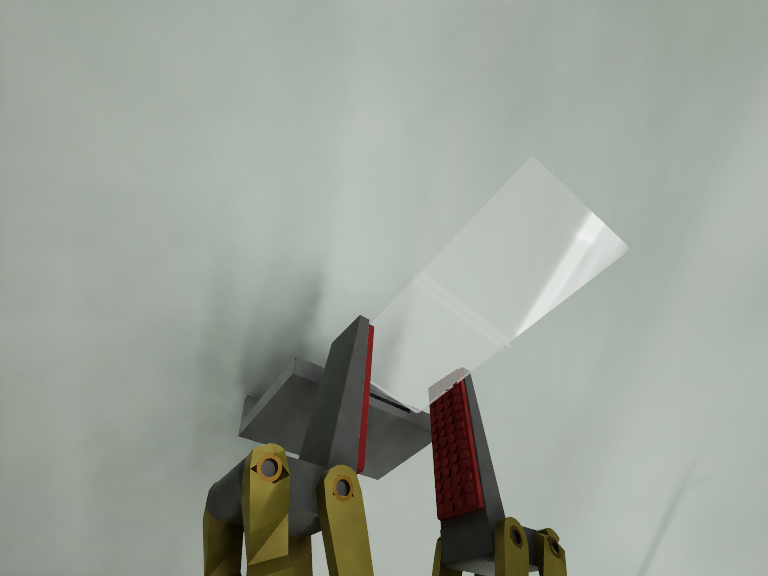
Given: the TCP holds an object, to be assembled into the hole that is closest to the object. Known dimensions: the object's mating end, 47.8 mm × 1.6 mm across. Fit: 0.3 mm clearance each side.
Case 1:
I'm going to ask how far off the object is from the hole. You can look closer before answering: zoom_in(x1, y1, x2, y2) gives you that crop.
zoom_in(220, 166, 630, 576)
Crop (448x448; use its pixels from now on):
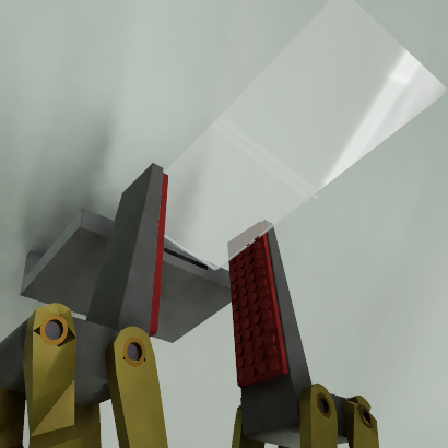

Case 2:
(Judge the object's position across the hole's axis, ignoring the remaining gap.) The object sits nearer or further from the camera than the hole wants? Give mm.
Nearer, 1.5 mm.

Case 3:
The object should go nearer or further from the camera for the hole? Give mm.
Further, 1.5 mm.

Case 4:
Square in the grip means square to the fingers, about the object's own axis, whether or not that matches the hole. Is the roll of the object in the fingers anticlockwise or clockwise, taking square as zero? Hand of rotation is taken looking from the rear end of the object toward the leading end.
clockwise

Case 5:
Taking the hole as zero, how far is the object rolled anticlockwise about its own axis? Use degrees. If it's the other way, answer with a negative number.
-12

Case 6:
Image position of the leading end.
(172, 241)

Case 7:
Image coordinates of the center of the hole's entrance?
(165, 250)

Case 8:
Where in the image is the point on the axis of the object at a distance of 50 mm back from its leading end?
(254, 169)

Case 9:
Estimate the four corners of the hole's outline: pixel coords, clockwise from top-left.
(118, 227), (207, 266), (208, 270), (117, 232)

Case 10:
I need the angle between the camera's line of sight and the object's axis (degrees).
52°

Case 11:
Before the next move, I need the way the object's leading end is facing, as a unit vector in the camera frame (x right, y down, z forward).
[-0.61, 0.66, 0.44]

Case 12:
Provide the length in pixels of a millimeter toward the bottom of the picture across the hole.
2.3

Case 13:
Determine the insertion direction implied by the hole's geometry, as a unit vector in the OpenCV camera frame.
[-0.60, 0.66, 0.45]

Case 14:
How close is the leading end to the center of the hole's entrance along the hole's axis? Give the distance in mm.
7.4 mm

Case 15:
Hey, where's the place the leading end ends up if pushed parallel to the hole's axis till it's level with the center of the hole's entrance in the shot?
(162, 250)

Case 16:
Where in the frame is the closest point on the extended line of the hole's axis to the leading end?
(175, 241)
